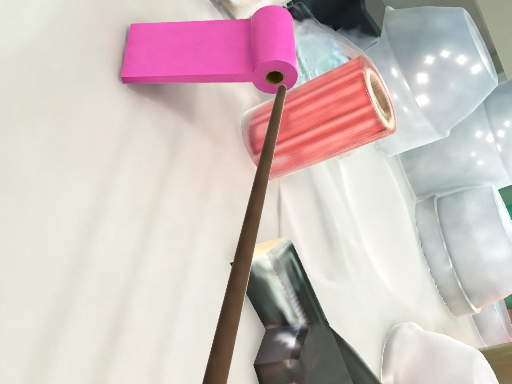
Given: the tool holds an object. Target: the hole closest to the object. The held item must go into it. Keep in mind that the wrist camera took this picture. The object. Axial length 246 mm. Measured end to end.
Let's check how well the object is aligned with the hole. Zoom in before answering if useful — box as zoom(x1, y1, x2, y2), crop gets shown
zoom(230, 40, 330, 140)
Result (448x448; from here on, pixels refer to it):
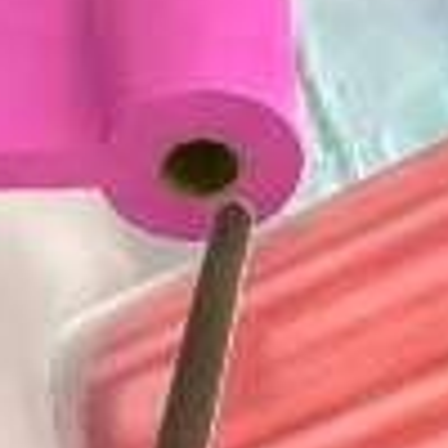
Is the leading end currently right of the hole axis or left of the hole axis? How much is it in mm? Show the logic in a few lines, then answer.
Leading end at [236, 210], hole at [200, 168]
Gap along the axis ≈ 8.2 mm
Pushed straight in, it lands at [232, 152]
Its miss has a component of 33.1 px right
Scale that way ≈ 9.82 px/mm
Offset = 33.1 / 9.82 = 3.4 mm
Final answer: right, 3.4 mm
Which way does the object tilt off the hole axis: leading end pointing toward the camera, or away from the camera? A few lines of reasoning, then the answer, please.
If it were straight, the object would be seen about 45° from end-on
It's seen about 38° from end-on
Its back end leans 45 - 38 = 7° toward the camera, so its leading end points away from the camera
Final answer: away
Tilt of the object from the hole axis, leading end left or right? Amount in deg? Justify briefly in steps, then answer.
Leading end at [236, 210]
30 mm back along its center line: [190, 413]
If it were straight, that would be at [252, 445]
The difference has a component of 60.0 px left
At about 10.9 px/mm, that's 60.0 / 10.9 = 5.5 mm
Its back end leans asin(5.5 / 30) = 11° that way, so its leading end points right
Final answer: right, 11 deg
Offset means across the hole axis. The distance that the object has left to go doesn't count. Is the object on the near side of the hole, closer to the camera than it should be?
Yes
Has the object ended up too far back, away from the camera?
No
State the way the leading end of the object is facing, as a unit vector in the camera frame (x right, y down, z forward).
[0.17, -0.75, 0.64]
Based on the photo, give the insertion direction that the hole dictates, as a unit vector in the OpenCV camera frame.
[-0.02, -0.84, 0.55]
